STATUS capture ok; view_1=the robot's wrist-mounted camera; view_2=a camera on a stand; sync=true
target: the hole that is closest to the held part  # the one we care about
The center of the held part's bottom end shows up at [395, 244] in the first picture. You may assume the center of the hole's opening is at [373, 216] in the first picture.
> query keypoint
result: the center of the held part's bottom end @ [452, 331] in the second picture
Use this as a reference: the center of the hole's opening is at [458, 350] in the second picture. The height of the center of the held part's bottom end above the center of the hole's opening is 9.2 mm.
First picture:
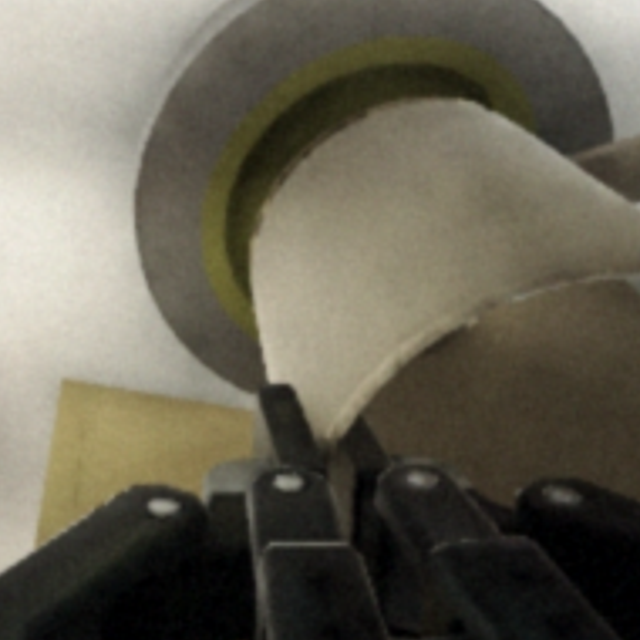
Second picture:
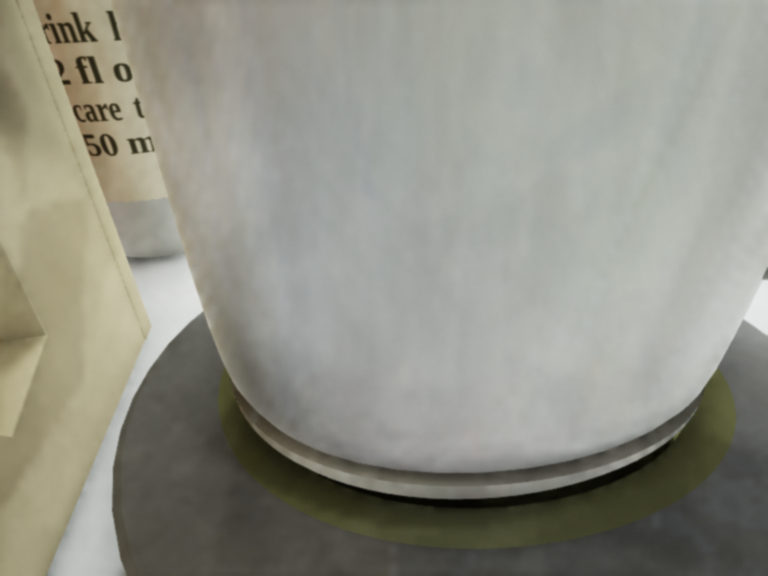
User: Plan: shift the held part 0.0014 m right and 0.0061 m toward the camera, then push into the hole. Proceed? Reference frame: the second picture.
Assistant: No. That move goes the wrong way. Shift the held part 0.0014 m right and 0.0061 m away from the camera. Then push it straight in.
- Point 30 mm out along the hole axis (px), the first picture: [401, 260]
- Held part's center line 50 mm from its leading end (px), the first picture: [453, 336]
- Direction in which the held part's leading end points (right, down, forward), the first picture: [-0.04, -0.51, 0.86]
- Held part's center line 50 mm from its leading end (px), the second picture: [456, 35]
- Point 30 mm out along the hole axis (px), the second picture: [464, 218]
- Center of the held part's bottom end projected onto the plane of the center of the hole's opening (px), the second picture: [450, 368]
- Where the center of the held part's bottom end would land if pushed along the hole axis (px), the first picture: [386, 231]
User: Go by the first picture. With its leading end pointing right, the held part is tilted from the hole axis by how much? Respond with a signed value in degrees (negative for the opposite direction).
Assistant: -0.5
